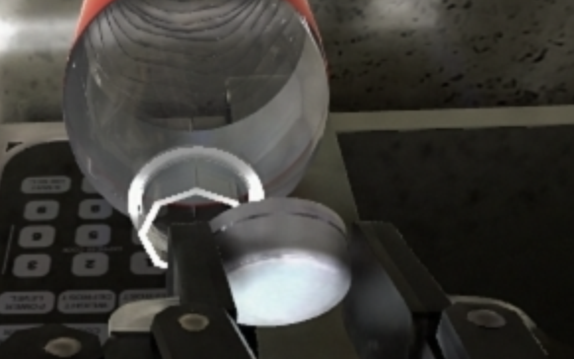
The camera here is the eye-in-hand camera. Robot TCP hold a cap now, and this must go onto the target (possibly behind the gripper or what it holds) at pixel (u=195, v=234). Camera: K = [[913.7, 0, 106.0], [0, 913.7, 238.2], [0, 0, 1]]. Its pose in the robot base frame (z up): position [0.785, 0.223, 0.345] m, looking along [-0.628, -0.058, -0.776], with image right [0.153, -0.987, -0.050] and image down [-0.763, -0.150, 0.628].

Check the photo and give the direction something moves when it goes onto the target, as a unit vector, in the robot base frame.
[0.00, 0.00, -1.00]

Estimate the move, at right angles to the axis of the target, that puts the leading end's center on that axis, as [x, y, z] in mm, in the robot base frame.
[-9.1, 12.2, 0.0]

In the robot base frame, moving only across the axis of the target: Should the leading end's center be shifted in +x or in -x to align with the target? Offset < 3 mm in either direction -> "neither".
-x

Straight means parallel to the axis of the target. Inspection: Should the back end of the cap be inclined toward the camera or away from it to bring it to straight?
The back end should be inclined 17.5° toward the camera.

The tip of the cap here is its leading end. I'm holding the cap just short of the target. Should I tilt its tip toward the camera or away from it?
Away from the camera.

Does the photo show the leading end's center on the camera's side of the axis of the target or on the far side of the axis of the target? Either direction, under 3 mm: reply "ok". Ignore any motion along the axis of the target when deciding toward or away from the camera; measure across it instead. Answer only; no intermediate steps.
camera's side

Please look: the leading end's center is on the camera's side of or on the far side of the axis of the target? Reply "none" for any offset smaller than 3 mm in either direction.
camera's side
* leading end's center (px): x=270, y=239
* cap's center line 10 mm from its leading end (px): x=277, y=285
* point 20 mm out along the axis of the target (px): x=198, y=301
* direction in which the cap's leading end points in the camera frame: [-0.02, -0.83, 0.56]
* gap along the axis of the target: 10.0 mm
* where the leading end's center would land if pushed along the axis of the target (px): x=265, y=208
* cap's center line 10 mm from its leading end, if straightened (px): x=275, y=274
